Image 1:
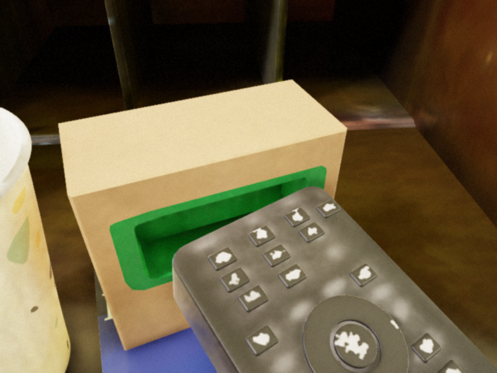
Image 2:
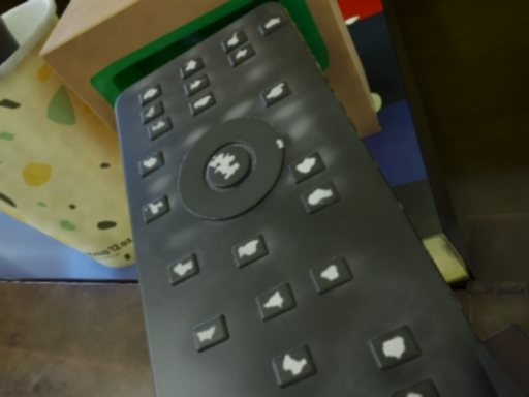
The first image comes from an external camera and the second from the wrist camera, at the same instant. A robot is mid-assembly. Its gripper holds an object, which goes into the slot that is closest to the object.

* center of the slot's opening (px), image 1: x=228, y=229
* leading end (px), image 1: x=244, y=233
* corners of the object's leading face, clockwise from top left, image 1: x=171, y=249, x=312, y=182, x=298, y=222, x=172, y=287
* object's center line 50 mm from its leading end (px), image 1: x=346, y=367
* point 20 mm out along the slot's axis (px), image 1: x=251, y=272
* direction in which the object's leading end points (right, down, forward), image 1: [-0.56, -0.67, 0.49]
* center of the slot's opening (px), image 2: x=209, y=73
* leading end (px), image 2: x=210, y=73
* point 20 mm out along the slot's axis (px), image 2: x=205, y=111
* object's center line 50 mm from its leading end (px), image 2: x=254, y=197
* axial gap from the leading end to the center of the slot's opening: 7.0 mm
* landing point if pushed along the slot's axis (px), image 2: x=212, y=61
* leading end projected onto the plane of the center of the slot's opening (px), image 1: x=236, y=220
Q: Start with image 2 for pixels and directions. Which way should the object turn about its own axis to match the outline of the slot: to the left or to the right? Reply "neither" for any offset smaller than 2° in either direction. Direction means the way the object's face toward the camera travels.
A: neither
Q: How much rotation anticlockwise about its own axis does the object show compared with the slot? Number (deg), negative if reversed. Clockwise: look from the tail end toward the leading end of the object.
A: -1.3
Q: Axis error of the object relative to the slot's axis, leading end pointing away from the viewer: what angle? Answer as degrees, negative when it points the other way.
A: -1.7
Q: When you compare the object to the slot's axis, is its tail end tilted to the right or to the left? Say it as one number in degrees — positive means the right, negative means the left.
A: 16.3
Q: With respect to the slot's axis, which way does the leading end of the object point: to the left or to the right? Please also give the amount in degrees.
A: left, 16.3°
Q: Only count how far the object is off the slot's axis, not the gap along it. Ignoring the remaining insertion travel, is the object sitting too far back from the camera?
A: No.
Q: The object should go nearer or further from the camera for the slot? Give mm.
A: Further, 4.6 mm.
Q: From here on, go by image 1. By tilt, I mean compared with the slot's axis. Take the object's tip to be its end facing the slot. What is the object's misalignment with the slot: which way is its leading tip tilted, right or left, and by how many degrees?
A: Left, 7.4 degrees
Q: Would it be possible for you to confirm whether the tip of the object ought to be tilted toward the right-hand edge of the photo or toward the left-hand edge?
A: It ought to be tilted toward the right-hand edge.
